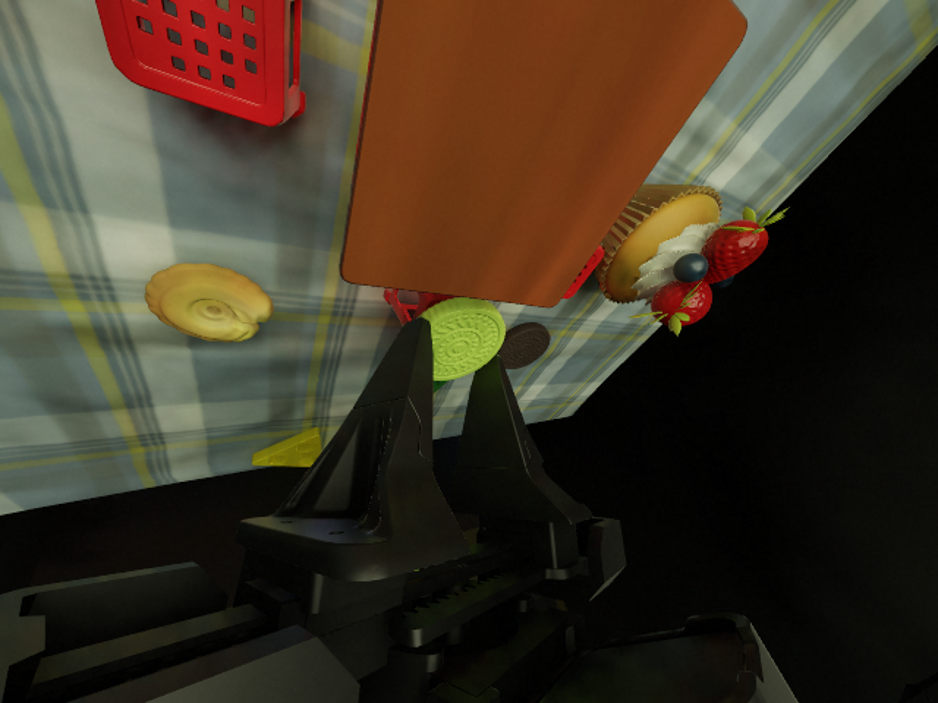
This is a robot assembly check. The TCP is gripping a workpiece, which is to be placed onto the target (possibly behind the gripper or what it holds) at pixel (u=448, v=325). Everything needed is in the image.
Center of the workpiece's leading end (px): [453, 336]
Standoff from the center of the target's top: 8.4 mm
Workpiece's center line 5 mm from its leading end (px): [456, 344]

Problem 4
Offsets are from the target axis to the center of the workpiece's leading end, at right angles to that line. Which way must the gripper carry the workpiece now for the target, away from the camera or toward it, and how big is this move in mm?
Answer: Away from the camera, 1.8 mm.

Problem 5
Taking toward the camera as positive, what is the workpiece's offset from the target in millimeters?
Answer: 1.8 mm
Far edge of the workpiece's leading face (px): [464, 363]

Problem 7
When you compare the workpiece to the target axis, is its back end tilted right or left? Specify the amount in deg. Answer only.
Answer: Right, 1°
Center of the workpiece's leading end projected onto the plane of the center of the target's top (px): [447, 323]
